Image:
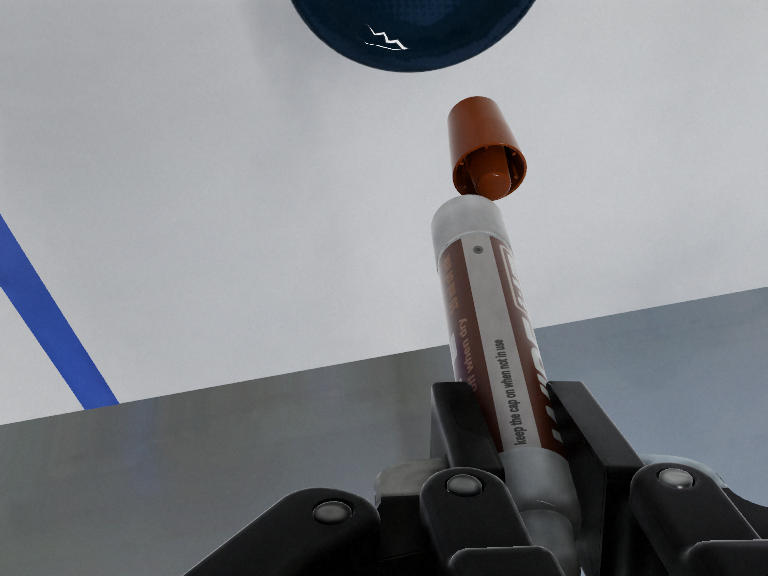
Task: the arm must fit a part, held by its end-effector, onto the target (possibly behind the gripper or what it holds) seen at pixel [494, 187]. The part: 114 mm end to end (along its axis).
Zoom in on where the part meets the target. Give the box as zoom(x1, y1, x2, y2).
zoom(390, 140, 620, 370)
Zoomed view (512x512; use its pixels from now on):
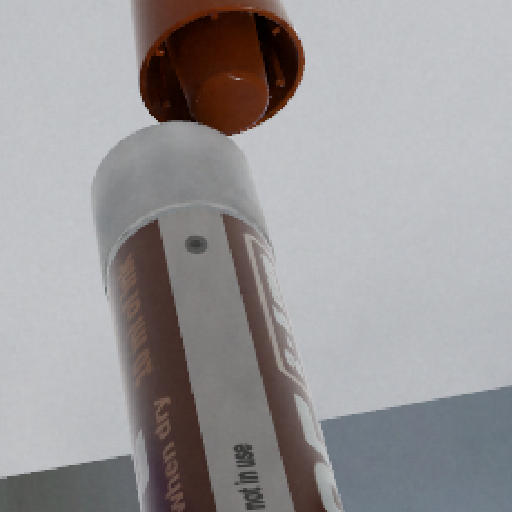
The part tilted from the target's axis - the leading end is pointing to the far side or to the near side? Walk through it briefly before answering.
If it were straight, the part would be seen about 43° from end-on
It's seen about 34° from end-on
Its back end leans 43 - 34 = 9° to the near side, so its leading end points to the far side
Answer: far side
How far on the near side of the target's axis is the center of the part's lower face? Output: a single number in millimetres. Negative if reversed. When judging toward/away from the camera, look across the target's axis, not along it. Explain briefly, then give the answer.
Leading end at [171, 190], target at [231, 106]
Gap along the axis ≈ 5.9 mm
Pushed straight on, it lands at [162, 154]
Its miss has a component of 28.2 px to the far side
Scale that way ≈ 6.76 px/mm
Offset = 28.2 / 6.76 = 4.2 mm
Answer: -4.2
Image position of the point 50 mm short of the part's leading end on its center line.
[236, 493]
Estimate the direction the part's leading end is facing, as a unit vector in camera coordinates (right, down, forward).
[-0.04, -0.60, 0.80]
